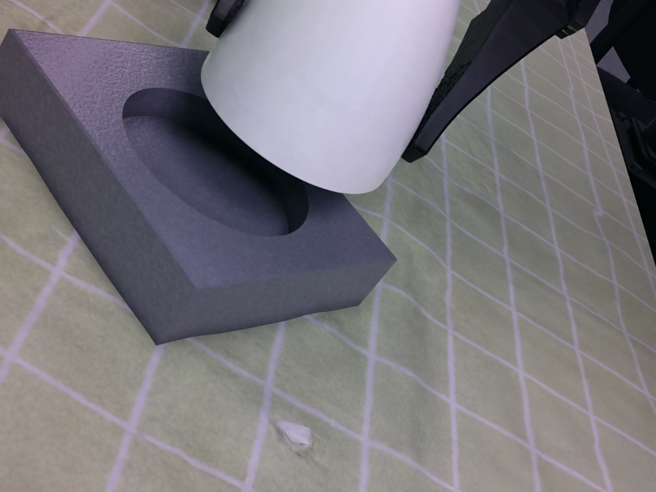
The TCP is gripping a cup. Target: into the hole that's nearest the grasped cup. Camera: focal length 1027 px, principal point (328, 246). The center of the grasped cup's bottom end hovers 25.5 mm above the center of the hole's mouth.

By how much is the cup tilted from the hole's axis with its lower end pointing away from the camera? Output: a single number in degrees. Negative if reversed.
1
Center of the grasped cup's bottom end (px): (294, 122)
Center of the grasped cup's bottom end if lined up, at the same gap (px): (254, 106)
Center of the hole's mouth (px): (218, 159)

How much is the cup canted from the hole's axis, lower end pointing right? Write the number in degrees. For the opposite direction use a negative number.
2

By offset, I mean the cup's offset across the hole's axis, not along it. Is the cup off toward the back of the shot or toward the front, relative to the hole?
Toward the back

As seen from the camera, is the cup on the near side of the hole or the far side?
far
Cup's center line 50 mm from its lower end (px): (368, 10)
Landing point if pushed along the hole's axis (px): (257, 173)
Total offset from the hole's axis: 17 mm
